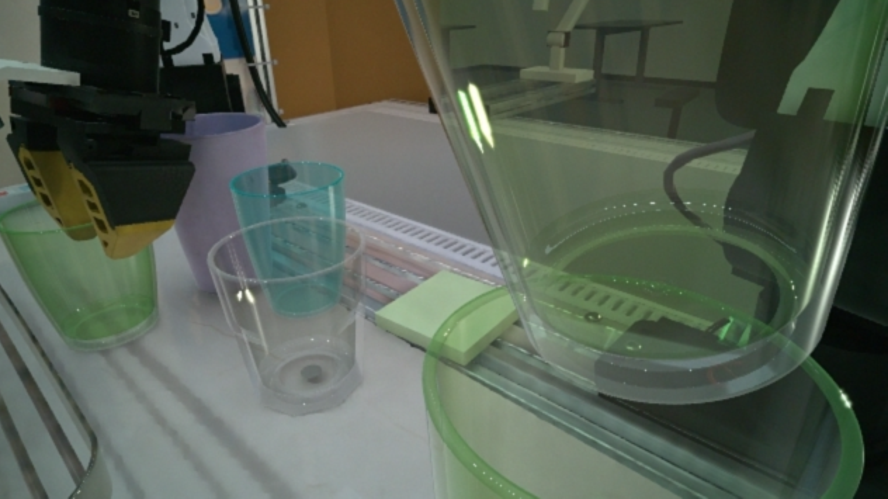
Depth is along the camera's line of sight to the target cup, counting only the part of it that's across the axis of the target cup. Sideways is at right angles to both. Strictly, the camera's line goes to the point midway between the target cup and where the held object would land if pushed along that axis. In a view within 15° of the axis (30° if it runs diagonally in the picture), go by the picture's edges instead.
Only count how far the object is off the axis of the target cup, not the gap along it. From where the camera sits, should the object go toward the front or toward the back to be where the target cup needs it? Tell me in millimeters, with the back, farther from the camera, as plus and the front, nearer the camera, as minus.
-14 mm

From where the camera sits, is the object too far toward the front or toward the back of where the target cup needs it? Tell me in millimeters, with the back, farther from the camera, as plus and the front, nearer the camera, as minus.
+14 mm

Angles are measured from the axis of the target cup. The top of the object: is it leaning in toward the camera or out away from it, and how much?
In toward the camera, 11.2 degrees

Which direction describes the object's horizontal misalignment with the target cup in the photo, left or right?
Right

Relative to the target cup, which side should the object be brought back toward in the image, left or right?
Left

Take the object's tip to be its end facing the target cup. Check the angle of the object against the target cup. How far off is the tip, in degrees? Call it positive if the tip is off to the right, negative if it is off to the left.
+10.5°

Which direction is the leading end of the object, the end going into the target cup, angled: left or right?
right
